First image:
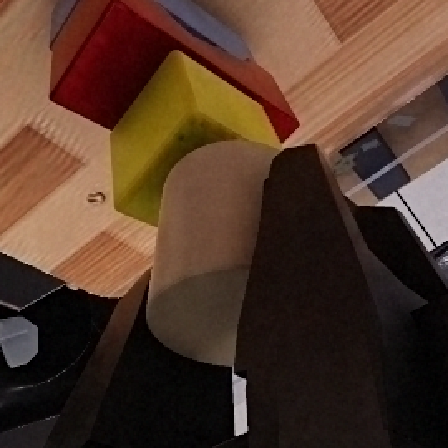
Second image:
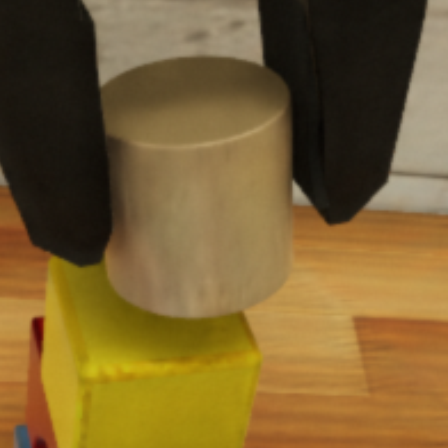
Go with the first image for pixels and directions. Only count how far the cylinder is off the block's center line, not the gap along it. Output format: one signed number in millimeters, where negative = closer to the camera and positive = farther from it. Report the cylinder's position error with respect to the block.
-3.7
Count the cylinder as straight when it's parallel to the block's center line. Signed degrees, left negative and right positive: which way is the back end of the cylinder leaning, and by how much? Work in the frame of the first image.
-12°
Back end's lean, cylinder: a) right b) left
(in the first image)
b
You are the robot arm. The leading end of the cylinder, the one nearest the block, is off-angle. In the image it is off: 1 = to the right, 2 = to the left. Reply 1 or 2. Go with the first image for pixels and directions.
1
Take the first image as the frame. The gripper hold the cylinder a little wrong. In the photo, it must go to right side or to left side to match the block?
Left side
